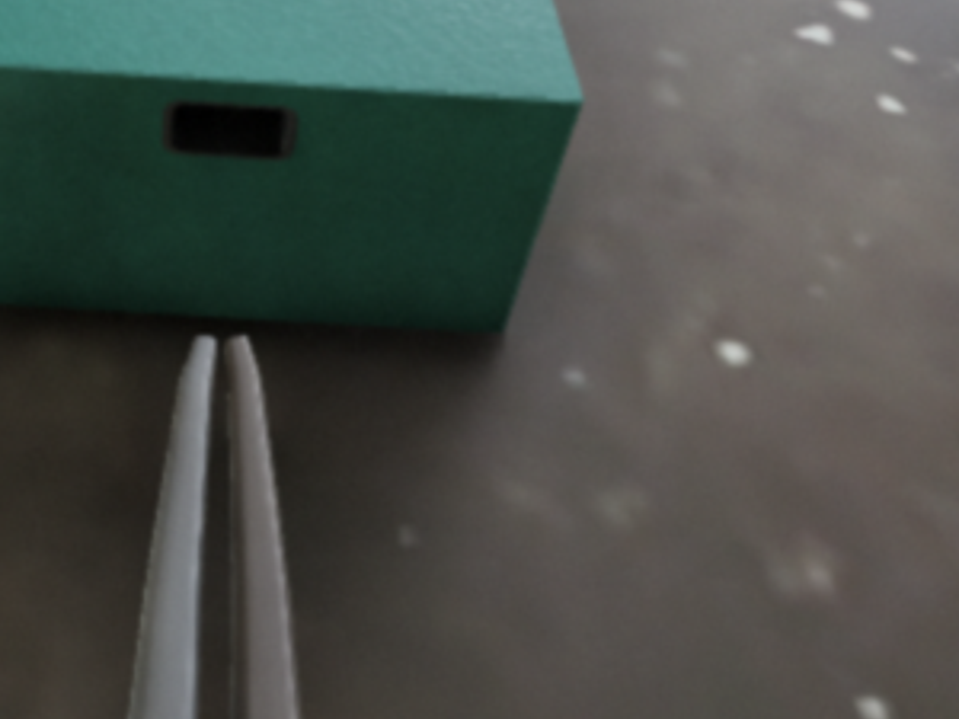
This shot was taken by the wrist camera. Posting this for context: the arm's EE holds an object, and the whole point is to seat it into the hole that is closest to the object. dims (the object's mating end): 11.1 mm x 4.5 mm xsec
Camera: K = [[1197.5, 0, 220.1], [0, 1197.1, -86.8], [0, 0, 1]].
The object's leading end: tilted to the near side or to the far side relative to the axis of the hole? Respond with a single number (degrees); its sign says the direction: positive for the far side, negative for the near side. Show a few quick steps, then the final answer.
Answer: If it were straight, the object would be seen about 56° from end-on
It's seen about 57° from end-on
Its back end leans 57 - 56 = 1° to the far side, so its leading end points to the near side
=> -1

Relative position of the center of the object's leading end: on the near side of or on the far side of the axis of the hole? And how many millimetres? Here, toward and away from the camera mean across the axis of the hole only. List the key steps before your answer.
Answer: Leading end at [221, 341], hole at [229, 130]
Gap along the axis ≈ 34.2 mm
Pushed straight in, it lands at [226, 104]
Its miss has a component of 26.0 px to the near side
Scale that way ≈ 5.56 px/mm
Offset = 26.0 / 5.56 = 4.7 mm
=> near side, 4.7 mm

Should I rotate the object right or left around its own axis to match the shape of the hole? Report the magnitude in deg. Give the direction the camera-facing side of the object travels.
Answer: right, 3 degrees

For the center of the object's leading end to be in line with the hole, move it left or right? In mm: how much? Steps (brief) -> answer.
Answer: Leading end at [221, 341], hole at [229, 130]
Gap along the axis ≈ 34.2 mm
Pushed straight in, it lands at [226, 104]
Its miss has a component of 3.9 px left
Scale that way ≈ 7.83 px/mm
Offset = 3.9 / 7.83 = 0.5 mm
=> right, 0.5 mm
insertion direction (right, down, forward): [0.02, -0.59, 0.81]
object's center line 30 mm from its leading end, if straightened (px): [214, 656]
